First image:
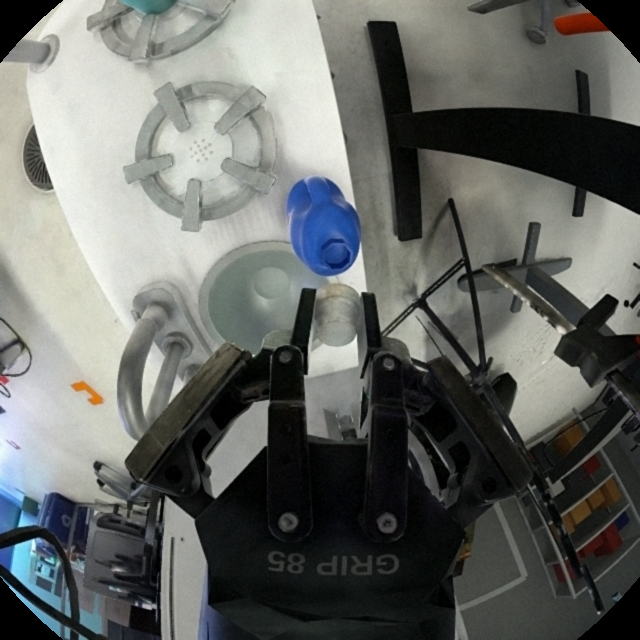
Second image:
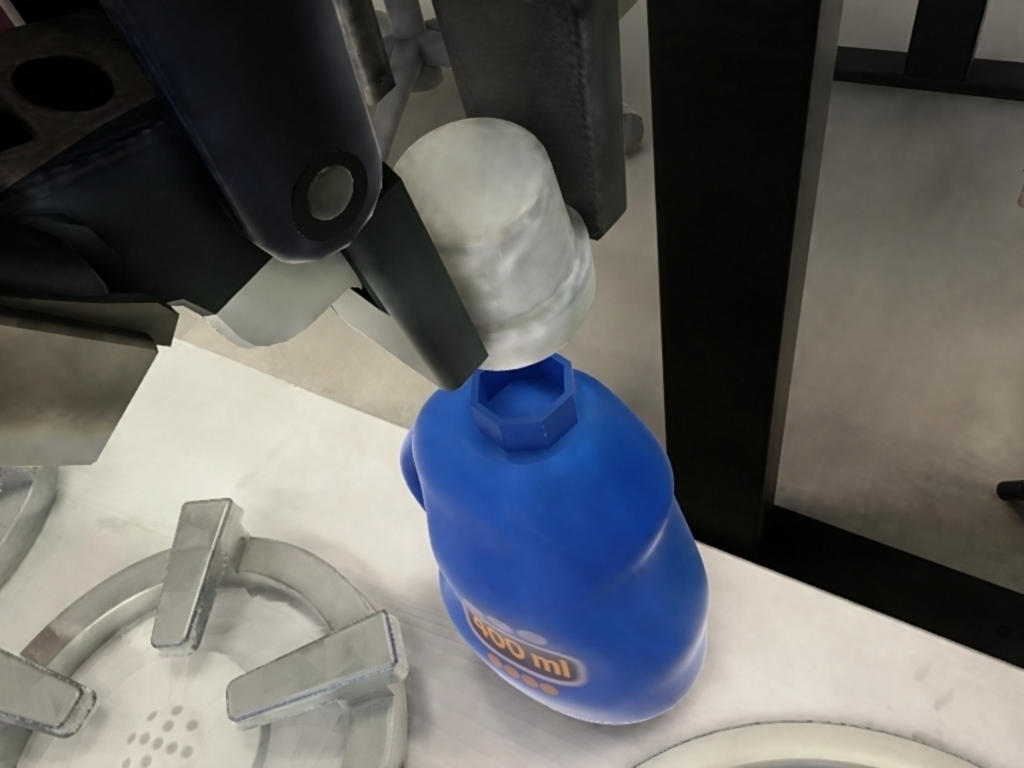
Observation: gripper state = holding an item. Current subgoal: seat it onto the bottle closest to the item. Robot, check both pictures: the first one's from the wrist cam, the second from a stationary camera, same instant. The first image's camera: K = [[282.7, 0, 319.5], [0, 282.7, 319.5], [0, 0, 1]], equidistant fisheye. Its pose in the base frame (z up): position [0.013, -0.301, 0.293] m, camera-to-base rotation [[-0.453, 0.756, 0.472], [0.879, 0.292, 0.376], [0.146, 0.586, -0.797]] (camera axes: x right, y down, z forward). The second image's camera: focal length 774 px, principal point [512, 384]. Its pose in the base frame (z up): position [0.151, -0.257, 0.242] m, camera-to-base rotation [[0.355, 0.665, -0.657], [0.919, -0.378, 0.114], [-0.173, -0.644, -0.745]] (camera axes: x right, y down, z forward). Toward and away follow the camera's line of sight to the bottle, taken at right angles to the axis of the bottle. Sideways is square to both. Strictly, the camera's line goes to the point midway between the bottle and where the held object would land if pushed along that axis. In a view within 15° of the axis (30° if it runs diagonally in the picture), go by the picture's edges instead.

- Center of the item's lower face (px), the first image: [336, 301]
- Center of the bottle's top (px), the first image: [337, 257]
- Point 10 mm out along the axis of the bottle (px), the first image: [341, 264]
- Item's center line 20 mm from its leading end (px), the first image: [336, 328]
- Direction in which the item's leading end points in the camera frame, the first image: [0.07, -0.70, 0.71]
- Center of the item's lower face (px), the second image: [506, 291]
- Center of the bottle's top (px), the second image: [521, 382]
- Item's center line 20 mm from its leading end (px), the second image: [471, 199]
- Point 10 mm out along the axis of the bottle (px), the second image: [511, 345]
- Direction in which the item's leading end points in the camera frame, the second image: [0.19, 0.43, 0.88]
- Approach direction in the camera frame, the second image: [0.17, 0.64, 0.75]
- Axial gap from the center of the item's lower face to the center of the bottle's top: 32.9 mm
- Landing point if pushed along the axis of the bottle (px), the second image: [540, 433]
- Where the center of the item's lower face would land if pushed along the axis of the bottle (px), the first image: [326, 273]

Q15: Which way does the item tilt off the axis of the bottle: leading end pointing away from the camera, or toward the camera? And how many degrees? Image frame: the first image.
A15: Toward, 3 deg

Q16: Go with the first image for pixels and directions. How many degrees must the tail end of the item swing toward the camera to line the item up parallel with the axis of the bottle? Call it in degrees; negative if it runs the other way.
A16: 3

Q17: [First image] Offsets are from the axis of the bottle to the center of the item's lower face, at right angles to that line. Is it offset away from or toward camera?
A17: Away

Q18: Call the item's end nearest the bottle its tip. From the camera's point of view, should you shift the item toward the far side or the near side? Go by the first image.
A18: The near side

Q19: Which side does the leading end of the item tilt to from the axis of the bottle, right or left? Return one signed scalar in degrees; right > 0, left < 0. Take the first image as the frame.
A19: 14

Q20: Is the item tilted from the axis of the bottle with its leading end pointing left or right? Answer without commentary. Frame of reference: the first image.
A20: Right
